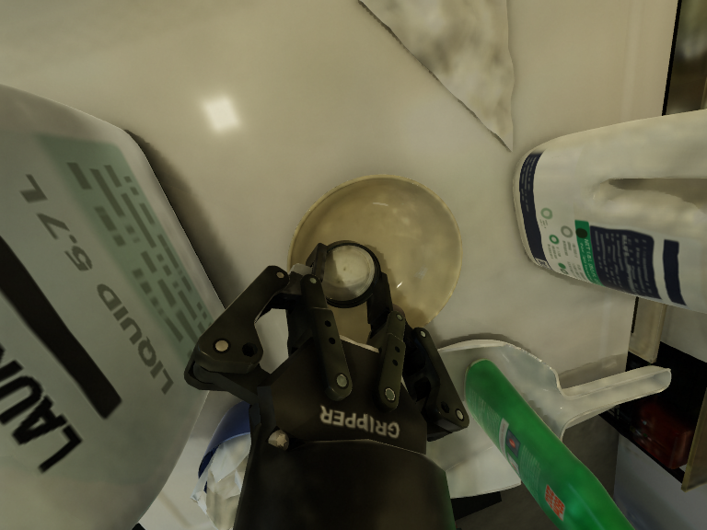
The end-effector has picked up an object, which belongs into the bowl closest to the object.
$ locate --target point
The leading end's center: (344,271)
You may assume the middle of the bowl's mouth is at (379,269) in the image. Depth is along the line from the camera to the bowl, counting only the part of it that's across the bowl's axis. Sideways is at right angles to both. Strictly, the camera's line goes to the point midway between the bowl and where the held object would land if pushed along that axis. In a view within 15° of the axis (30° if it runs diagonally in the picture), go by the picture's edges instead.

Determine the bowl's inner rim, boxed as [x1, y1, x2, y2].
[290, 178, 459, 342]
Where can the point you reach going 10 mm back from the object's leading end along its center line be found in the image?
(347,275)
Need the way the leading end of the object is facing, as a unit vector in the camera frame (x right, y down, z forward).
[-0.24, -0.26, 0.94]
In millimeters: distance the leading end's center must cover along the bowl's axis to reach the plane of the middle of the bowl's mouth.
5.0 mm
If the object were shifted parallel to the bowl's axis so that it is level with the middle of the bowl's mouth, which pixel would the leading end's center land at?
(343,269)
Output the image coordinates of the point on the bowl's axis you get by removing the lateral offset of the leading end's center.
(380,271)
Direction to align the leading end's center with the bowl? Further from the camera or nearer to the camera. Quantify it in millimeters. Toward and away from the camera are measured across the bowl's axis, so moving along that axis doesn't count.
further, 15.3 mm
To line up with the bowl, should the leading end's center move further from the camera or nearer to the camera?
further
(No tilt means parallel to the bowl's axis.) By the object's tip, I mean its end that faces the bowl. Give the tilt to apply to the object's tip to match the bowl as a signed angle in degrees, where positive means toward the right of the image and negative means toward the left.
+5°
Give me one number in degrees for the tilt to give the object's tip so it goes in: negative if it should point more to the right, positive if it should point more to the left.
-5°
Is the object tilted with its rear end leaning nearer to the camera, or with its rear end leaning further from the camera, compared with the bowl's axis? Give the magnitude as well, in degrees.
nearer, 1 deg
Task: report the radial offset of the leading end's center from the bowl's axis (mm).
28.8 mm
